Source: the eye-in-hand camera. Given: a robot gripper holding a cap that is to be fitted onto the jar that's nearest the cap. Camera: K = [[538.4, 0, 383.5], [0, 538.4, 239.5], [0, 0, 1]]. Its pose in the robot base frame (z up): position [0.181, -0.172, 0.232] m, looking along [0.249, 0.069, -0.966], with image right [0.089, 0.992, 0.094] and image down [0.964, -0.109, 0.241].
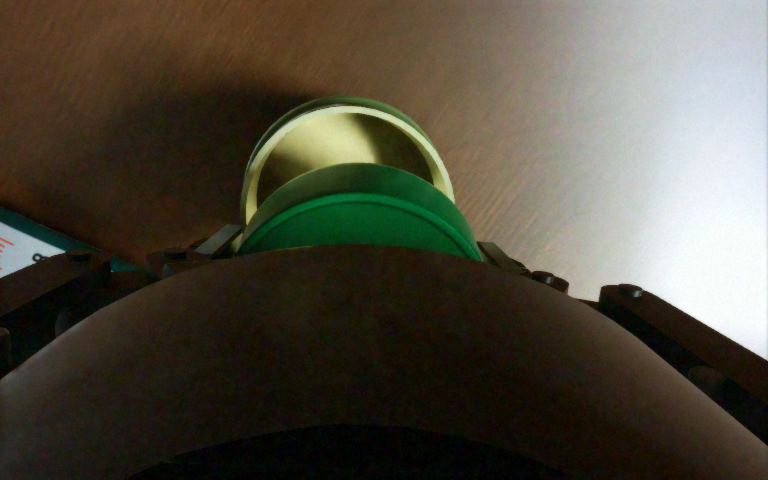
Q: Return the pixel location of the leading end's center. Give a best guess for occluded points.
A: (359, 281)
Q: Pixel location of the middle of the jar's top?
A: (349, 216)
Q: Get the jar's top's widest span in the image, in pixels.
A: 217 px
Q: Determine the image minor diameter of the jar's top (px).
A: 207 px
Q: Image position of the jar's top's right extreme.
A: (455, 214)
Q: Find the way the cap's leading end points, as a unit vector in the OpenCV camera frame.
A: [-0.03, -0.39, 0.92]
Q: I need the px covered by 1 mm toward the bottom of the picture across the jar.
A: 3.4
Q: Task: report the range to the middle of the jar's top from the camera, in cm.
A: 15.4 cm
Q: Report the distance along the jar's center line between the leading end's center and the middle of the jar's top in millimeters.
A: Unclear when looking along the axis: probably 0 to 13 mm. A side view would settle it.
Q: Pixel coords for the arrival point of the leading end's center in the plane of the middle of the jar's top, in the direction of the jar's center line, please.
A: (358, 273)
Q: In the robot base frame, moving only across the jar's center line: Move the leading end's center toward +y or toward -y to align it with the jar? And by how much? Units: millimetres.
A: -y, 0.8 mm
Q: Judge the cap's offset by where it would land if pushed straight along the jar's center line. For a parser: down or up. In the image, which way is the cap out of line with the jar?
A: down
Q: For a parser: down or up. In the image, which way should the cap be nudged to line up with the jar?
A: up
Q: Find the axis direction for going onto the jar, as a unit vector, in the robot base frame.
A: [0.00, 0.00, -1.00]
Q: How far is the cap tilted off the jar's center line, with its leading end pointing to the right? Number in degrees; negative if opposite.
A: 4
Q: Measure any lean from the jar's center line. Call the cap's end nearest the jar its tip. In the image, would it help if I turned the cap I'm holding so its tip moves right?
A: No
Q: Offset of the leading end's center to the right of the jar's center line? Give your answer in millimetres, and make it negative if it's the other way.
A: 2.3
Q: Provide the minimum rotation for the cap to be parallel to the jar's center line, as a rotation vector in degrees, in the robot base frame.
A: [-5, -9, 0]
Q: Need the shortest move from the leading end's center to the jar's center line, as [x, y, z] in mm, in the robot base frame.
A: [-17.2, -0.8, 0.0]
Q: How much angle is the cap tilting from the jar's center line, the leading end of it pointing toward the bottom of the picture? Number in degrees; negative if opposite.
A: -9
